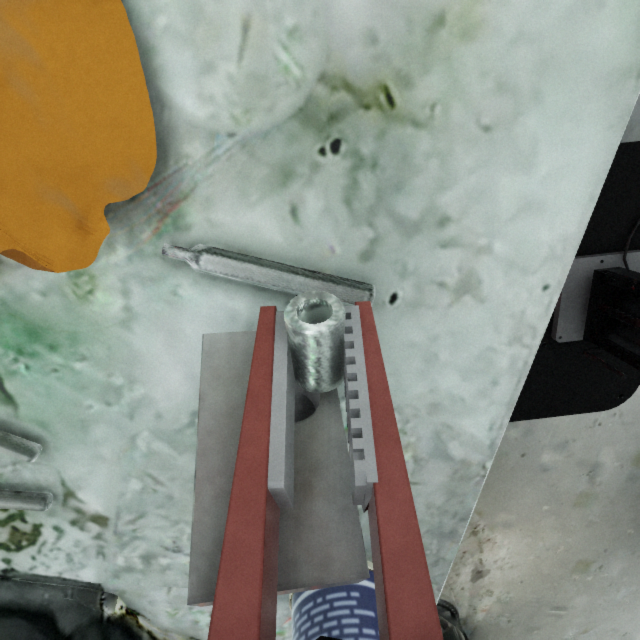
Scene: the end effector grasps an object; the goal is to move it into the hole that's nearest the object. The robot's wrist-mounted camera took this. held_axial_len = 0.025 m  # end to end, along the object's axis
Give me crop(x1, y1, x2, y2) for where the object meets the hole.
crop(190, 260, 400, 470)
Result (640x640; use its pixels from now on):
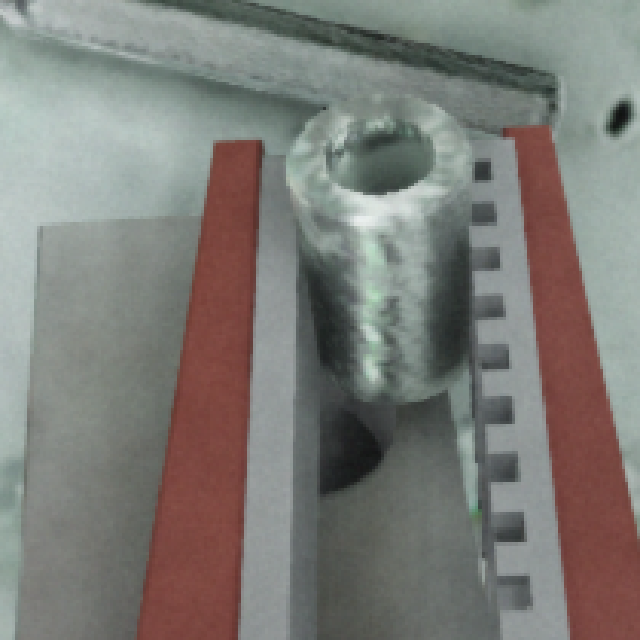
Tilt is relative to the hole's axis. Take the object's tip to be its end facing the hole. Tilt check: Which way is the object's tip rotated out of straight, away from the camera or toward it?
The tip is rotated 4° toward the camera.
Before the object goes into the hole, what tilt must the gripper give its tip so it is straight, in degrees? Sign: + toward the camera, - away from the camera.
-4°
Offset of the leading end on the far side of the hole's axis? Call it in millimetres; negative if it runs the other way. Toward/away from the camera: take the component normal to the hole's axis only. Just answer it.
+1.1
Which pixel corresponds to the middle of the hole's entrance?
(300, 414)
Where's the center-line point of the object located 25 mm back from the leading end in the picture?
(378, 156)
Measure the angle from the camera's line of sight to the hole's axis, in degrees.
26°
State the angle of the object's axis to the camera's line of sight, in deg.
33°
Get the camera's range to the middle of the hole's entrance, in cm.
11.8 cm
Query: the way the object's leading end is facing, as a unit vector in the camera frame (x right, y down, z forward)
[0.05, 0.66, 0.75]
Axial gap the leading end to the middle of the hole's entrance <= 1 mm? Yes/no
No
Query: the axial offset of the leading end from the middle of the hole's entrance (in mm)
12.6 mm
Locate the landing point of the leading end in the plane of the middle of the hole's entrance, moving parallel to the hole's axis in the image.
(386, 409)
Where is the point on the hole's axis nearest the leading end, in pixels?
(301, 350)
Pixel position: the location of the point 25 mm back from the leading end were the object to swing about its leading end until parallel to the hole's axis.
(418, 176)
